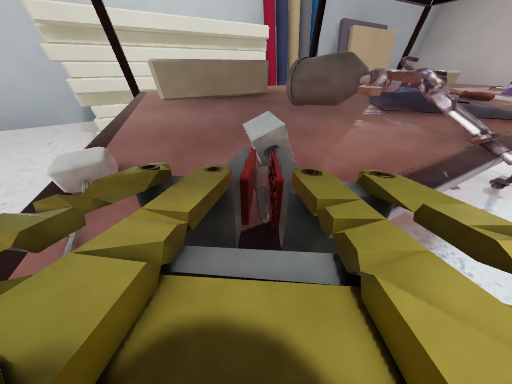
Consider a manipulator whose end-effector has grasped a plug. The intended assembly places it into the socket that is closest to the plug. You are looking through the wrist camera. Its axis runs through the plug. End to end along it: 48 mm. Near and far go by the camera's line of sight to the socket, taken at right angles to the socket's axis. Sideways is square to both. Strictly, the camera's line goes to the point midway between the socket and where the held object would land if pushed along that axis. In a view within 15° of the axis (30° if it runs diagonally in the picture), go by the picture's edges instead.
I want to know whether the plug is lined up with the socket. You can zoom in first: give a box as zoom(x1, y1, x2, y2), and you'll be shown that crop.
zoom(220, 120, 320, 220)
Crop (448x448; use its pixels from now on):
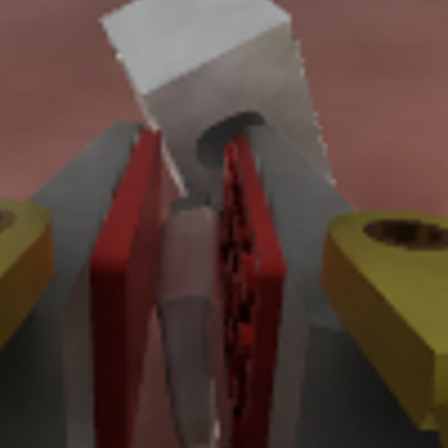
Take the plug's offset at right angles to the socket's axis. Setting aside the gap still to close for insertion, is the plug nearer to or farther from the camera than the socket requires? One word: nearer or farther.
farther
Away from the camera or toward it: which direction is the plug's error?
Away from the camera.
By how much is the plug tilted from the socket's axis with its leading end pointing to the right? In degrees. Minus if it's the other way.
16.8
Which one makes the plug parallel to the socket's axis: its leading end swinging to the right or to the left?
left
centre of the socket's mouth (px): (231, 141)
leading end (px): (190, 197)
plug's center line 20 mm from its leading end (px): (190, 276)
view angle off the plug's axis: 36.7 degrees
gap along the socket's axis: 2.8 mm
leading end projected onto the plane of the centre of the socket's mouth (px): (186, 190)
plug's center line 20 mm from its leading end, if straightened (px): (225, 262)
